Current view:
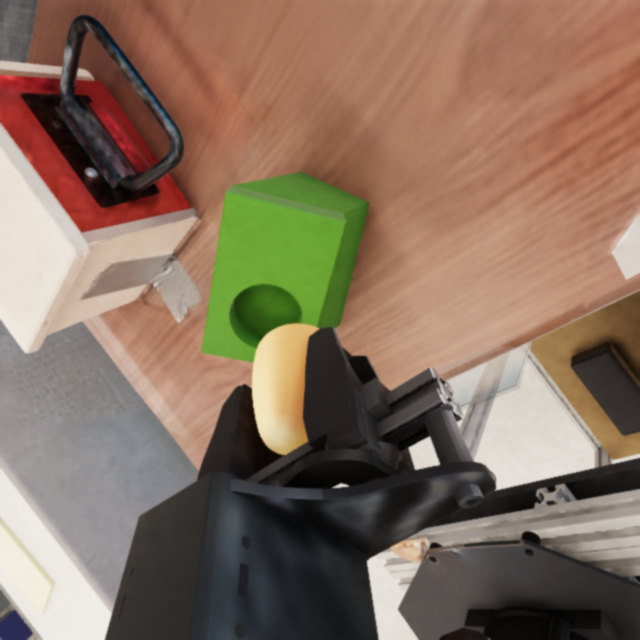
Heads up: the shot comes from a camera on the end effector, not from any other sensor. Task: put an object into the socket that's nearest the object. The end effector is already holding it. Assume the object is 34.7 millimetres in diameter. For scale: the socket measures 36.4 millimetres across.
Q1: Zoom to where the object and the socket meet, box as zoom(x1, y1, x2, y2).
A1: zoom(180, 240, 440, 500)
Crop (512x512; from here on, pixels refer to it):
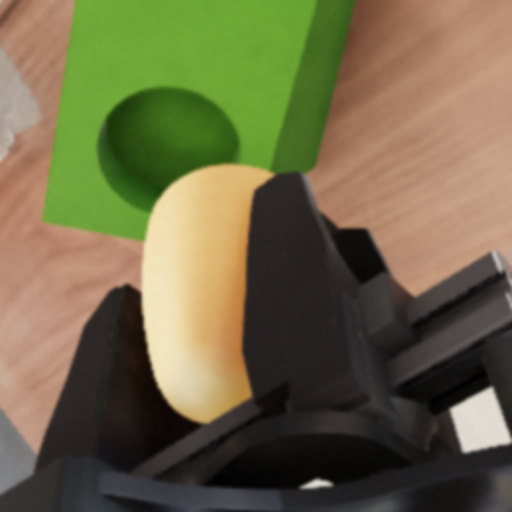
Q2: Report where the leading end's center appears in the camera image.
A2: (236, 238)
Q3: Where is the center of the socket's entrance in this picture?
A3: (169, 153)
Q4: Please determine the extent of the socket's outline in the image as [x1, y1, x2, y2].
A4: [97, 86, 241, 215]
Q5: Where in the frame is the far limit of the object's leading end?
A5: (229, 307)
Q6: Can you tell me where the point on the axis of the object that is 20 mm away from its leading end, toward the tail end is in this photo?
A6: (225, 302)
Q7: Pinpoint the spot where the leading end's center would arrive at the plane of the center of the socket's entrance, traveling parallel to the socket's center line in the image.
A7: (237, 136)
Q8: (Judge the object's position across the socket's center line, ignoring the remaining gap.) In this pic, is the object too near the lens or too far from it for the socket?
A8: Too near
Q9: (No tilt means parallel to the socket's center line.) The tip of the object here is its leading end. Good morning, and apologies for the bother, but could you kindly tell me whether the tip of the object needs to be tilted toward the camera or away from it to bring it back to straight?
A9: Away
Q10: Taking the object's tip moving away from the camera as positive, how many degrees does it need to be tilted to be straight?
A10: 4°
